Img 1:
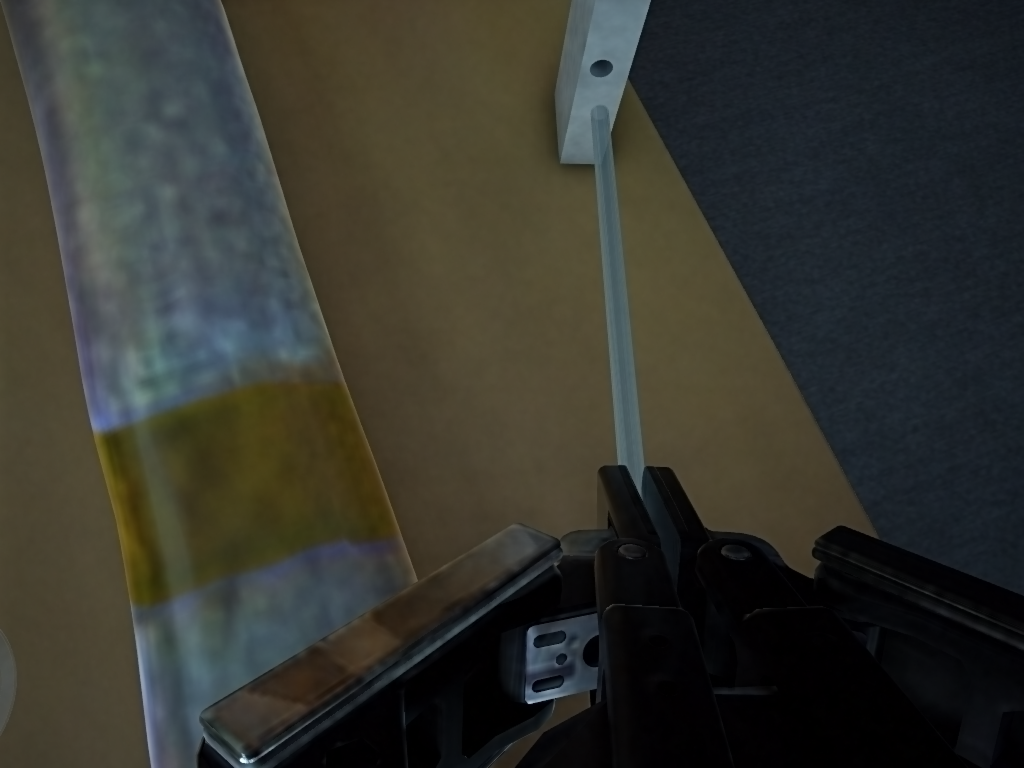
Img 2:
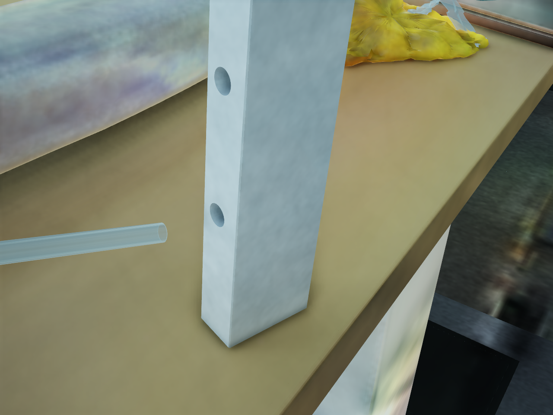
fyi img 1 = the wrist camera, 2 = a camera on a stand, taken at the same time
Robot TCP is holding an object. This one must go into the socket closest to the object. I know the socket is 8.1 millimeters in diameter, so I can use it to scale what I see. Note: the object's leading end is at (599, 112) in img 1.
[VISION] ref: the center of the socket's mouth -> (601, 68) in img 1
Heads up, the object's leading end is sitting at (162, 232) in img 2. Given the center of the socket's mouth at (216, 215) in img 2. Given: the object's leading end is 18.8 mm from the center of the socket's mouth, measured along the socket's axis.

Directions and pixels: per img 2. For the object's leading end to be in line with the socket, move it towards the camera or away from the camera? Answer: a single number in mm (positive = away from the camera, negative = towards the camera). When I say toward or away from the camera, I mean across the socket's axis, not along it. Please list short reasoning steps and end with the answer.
Img 2: leading end at (162, 232), socket at (216, 215)
Img 1: leading end at (599, 112), socket at (601, 68)
Let g be the gap along the axis, d the offset away from img 2's camera, and s the offset downward in img 2
s ≈ -0.9 mm
In img 2 it looks 17.4 mm out along the axis: 0.88 g + 0.47 d = 17.4
In img 1 it looks -2.1 mm across the axis (right is positive): -0.89 d + 0.45 s = -2.1
Solving: g = 18.8 mm, d = 1.9 mm
Final answer: -1.9
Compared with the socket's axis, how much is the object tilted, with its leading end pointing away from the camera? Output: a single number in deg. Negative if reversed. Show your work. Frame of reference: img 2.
If it were straight, the object would be seen about 67° from end-on
It's seen about 62° from end-on
Its tail end leans 67 - 62 = 5° towards the camera, so its leading end points away from the camera
Final answer: 5
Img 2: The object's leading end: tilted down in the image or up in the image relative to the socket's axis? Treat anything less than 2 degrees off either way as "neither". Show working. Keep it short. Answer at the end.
Leading end at (162, 232)
30 mm back along its center line: (66, 244)
If it were straight, that would be at (68, 267)
The difference has a component of 22.3 px up in the image
At about 3.6 px/mm, that's 22.3 / 3.6 = 6.2 mm
Its tail end leans asin(6.2 / 30) = 12° that way, so its leading end points down in the image
Final answer: Down
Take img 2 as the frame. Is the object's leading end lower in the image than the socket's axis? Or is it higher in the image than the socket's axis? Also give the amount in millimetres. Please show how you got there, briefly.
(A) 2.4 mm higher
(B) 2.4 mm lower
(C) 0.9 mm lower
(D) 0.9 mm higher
Leading end at (162, 232), socket at (216, 215)
Gap along the axis ≈ 18.8 mm
Pushed straight in, it lands at (213, 213)
Its miss has a component of 2.9 px up in the image
Scale that way ≈ 3.12 px/mm
Offset = 2.9 / 3.12 = 0.9 mm
Final answer: D
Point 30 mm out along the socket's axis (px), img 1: (608, 138)
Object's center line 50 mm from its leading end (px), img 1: (608, 214)
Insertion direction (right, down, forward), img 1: [-0.03, -0.93, 0.36]
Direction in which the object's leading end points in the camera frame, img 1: [0.01, -0.83, 0.56]
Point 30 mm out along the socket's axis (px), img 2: (132, 247)
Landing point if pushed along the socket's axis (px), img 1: (595, 69)
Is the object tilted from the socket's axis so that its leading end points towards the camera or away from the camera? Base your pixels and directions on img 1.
Away
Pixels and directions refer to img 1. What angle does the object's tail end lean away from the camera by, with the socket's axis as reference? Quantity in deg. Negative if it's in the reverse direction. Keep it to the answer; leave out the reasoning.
-13
